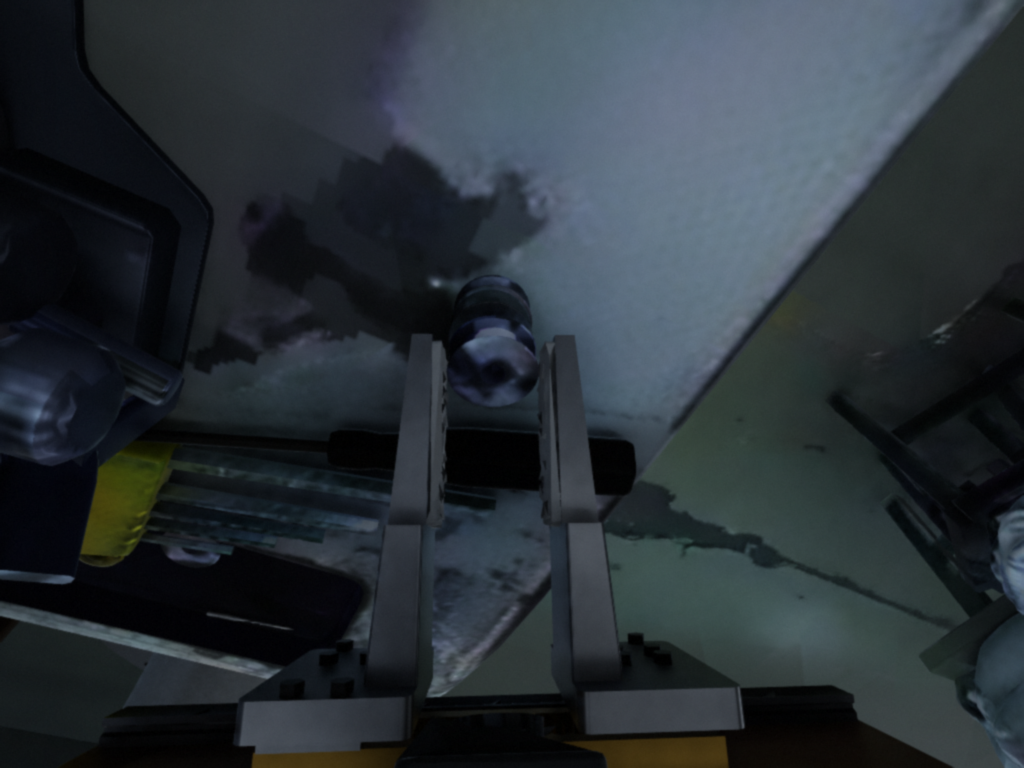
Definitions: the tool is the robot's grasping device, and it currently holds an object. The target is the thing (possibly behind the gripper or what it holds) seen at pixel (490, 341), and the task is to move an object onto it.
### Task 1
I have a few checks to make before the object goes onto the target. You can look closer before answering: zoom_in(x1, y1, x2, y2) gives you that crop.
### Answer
zoom_in(410, 270, 580, 440)
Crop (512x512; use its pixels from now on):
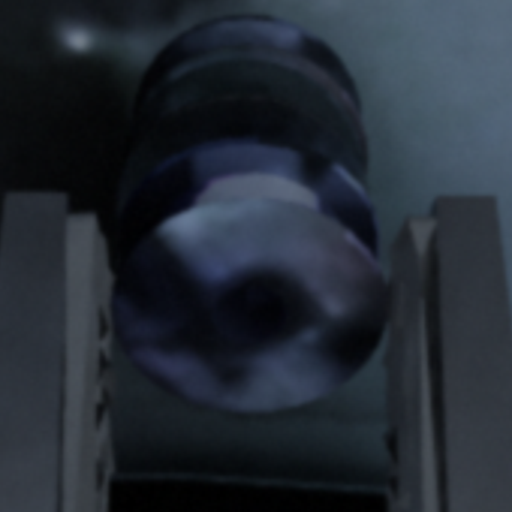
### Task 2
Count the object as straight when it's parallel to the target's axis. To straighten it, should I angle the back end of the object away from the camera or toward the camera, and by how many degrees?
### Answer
Toward the camera, 11 degrees
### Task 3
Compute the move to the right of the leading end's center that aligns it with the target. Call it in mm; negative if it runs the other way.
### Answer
-0.4
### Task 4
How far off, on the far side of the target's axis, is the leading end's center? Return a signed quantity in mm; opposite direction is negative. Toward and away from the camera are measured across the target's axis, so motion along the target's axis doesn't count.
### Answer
0.2
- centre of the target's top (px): (243, 215)
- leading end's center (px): (248, 245)
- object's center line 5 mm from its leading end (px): (249, 283)
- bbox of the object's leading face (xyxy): [116, 134, 380, 343]
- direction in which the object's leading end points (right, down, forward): [-0.04, -0.66, 0.75]
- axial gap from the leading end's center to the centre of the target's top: 5.4 mm
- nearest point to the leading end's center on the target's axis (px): (243, 242)
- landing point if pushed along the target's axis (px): (248, 217)
